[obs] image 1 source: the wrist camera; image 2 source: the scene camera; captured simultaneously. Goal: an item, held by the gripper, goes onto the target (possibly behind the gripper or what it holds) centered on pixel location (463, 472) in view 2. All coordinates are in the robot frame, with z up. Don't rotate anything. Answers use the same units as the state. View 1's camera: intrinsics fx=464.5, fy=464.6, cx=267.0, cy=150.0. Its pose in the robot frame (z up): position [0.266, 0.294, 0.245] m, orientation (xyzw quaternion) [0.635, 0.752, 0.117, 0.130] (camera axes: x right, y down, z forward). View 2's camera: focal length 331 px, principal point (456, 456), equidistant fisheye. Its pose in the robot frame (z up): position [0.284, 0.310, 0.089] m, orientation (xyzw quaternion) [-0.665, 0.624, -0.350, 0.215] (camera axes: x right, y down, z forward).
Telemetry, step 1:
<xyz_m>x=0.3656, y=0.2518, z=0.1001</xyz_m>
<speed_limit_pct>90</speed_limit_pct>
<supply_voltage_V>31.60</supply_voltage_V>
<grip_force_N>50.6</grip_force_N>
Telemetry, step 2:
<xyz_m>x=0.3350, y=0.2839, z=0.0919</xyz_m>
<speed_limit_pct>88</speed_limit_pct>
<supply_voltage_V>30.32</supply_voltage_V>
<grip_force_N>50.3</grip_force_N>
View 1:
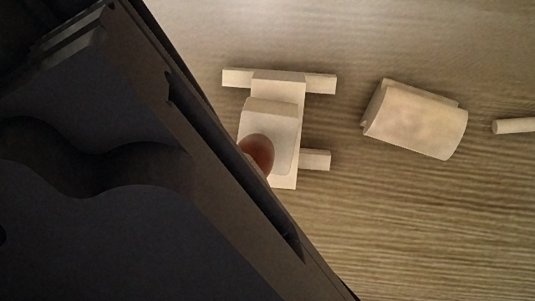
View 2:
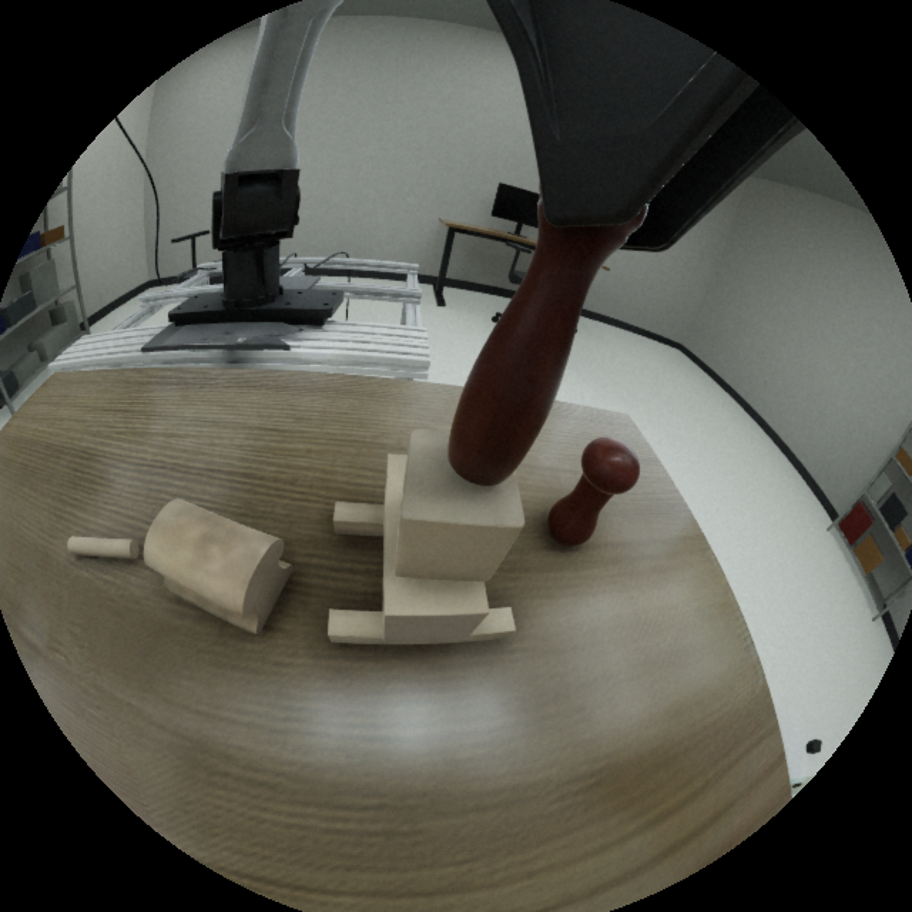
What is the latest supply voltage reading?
30.32 V

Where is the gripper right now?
x=0.3350, y=0.2839, z=0.0919

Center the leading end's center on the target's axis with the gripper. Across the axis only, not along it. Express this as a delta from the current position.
x=-0.0029, y=0.0037, z=0.0000
